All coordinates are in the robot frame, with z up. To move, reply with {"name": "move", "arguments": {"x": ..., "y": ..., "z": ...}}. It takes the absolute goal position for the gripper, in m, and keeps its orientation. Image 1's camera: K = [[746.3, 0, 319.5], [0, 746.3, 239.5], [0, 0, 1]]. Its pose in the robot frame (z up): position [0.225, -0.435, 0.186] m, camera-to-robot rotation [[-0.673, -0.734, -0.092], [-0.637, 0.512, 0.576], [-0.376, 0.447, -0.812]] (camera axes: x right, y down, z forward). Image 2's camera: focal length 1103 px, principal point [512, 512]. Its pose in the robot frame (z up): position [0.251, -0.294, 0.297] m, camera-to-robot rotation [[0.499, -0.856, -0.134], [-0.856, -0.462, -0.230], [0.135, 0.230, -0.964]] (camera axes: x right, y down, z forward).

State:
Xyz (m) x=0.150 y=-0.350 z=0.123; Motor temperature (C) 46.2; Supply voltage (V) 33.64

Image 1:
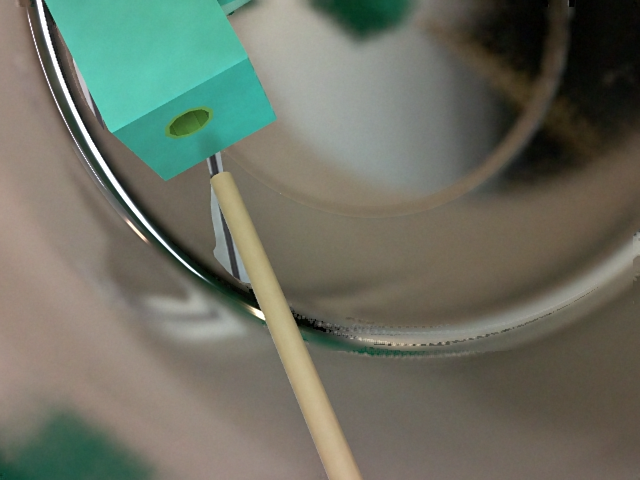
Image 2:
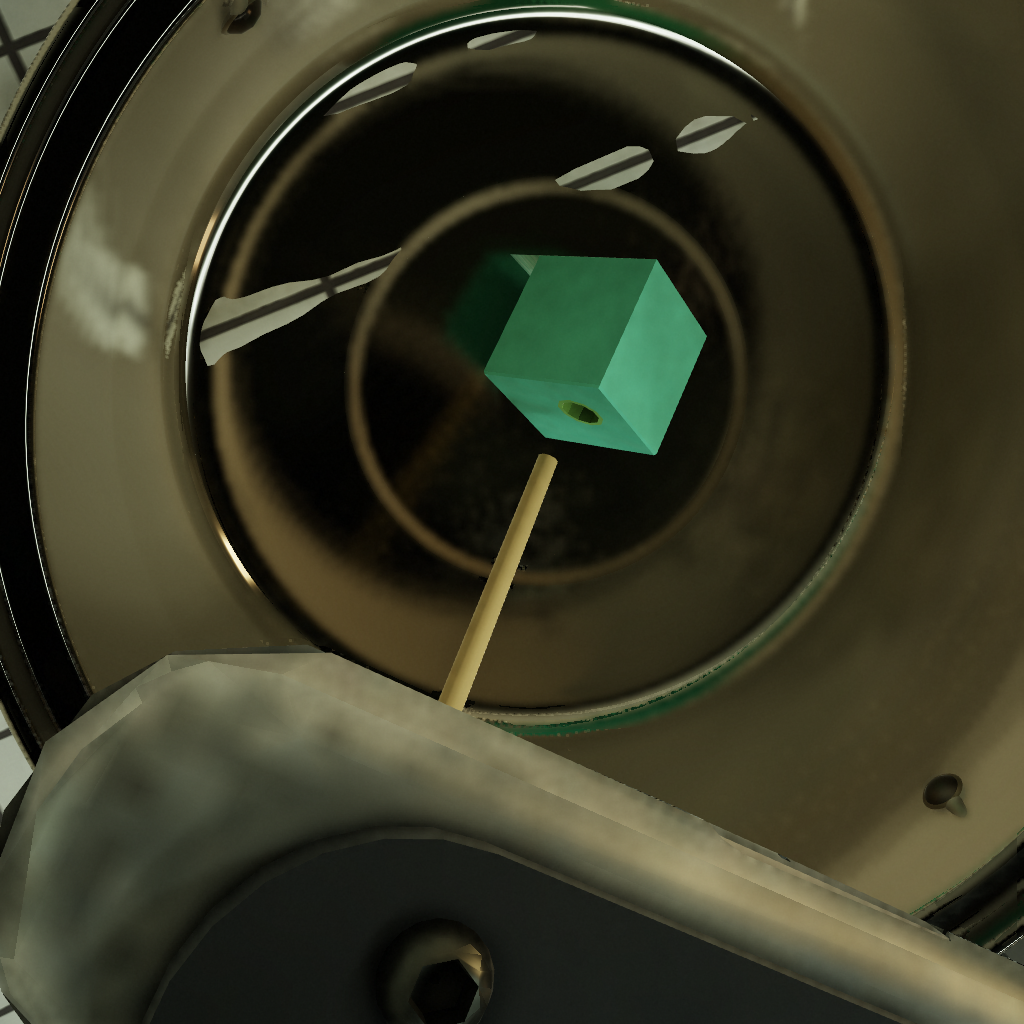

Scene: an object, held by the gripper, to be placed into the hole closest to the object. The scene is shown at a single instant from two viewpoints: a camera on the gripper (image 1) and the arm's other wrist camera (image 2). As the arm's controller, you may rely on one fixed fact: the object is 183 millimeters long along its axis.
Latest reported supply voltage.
33.64 V
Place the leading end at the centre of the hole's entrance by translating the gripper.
{"name": "move", "arguments": {"x": 0.162, "y": -0.352, "z": 0.121}}
